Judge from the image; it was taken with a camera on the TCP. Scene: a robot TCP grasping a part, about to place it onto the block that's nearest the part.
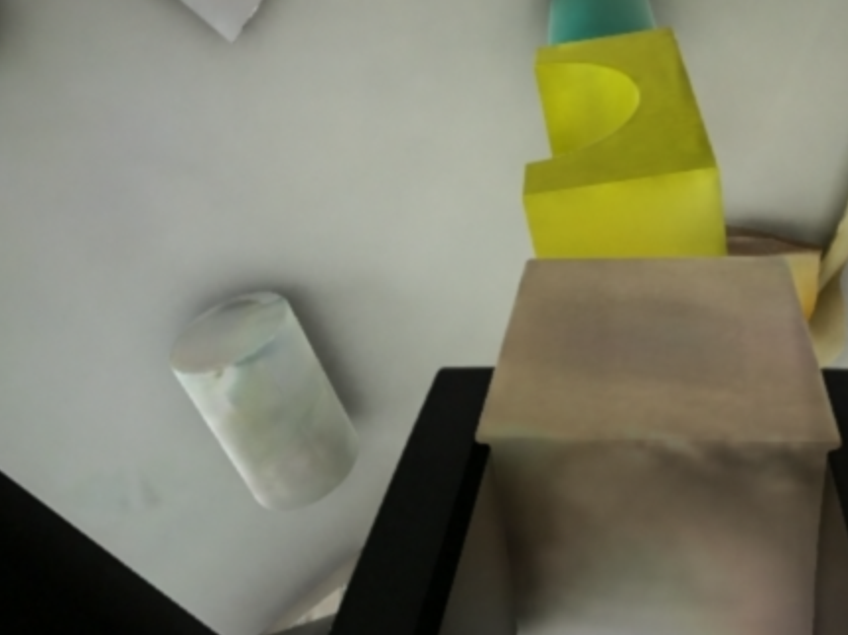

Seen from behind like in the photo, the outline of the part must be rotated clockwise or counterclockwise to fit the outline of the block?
counterclockwise
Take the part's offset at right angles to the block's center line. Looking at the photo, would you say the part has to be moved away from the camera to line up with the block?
Yes
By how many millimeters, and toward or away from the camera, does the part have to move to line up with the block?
9.0 mm away from the camera.
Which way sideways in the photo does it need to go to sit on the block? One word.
left
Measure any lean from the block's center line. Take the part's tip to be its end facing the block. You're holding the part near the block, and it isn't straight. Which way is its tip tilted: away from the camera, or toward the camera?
away
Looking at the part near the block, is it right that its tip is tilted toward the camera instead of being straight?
No
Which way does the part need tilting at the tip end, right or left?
Left
